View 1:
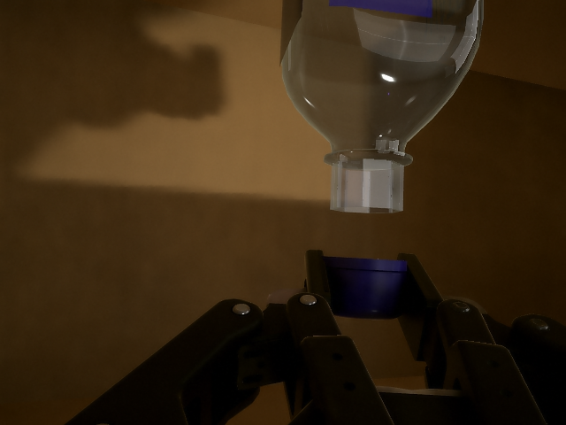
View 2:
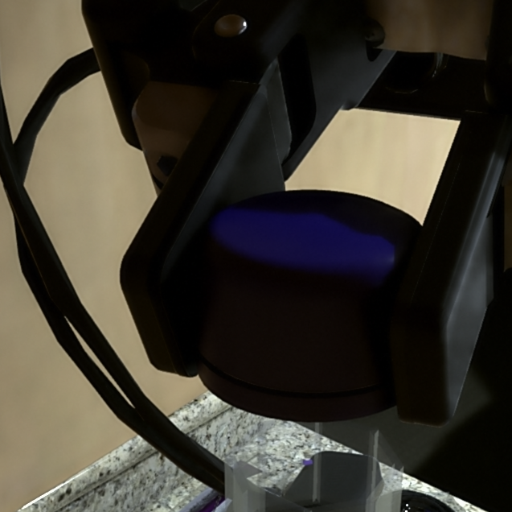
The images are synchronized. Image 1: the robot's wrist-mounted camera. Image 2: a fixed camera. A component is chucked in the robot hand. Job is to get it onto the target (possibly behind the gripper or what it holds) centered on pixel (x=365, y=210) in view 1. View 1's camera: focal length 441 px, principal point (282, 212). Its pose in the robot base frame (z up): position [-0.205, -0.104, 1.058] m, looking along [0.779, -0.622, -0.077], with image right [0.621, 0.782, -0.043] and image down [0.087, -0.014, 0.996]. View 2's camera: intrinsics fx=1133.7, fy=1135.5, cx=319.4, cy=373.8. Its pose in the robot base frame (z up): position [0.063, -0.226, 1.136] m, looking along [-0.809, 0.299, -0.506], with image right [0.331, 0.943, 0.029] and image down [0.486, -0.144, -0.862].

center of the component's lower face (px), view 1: (362, 258)
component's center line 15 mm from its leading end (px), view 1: (361, 300)
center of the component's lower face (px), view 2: (311, 362)
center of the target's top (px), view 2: (313, 460)
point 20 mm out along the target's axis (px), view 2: (317, 337)
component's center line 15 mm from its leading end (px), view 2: (313, 259)
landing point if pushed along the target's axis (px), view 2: (308, 468)
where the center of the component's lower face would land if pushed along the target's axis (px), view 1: (364, 210)
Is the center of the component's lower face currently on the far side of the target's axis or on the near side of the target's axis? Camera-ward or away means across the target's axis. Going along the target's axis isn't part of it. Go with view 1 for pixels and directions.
far side
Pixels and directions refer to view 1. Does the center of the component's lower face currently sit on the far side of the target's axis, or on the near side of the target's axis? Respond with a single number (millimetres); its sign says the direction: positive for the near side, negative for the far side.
-2
